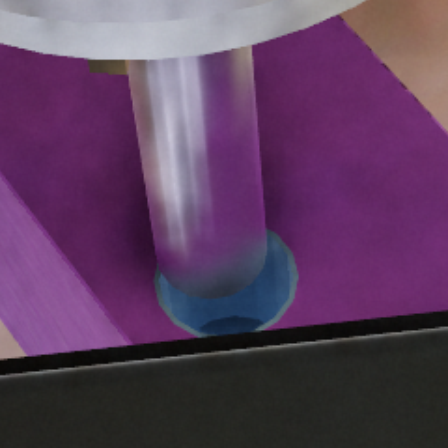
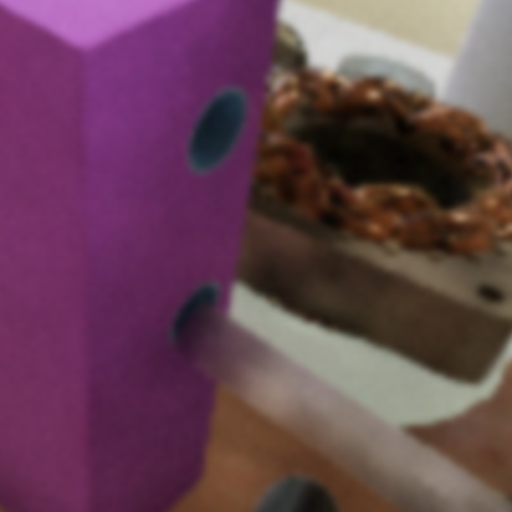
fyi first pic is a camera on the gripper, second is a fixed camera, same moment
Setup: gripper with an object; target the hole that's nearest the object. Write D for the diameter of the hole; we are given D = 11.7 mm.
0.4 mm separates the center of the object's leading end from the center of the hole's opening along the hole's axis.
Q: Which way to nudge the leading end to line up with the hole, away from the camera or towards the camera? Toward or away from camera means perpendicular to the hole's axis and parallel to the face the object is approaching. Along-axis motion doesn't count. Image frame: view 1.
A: towards

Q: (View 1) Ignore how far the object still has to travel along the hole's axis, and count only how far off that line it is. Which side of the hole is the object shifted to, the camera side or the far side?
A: The far side, 2.7 mm.

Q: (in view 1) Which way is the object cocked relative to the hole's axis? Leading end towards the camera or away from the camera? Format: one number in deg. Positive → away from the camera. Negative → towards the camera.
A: 0
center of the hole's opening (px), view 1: (225, 278)
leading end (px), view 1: (211, 251)
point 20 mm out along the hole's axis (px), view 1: (212, 150)
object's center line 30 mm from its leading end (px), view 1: (188, 51)
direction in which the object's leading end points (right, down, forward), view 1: [0.12, 0.53, 0.84]
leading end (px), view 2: (194, 328)
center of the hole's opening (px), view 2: (195, 314)
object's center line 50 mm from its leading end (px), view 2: (455, 506)
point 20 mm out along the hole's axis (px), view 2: (290, 379)
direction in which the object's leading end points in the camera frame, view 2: [-0.76, -0.51, 0.41]
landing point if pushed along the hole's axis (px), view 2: (192, 327)
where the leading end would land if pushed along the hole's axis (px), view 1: (211, 253)

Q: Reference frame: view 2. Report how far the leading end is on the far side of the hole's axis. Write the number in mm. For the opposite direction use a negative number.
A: 2.0

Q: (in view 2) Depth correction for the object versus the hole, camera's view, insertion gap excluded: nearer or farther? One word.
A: nearer

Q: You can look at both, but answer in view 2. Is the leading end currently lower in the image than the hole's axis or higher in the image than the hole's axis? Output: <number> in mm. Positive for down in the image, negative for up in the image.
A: 2.1

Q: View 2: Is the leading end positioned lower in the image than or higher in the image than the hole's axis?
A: lower
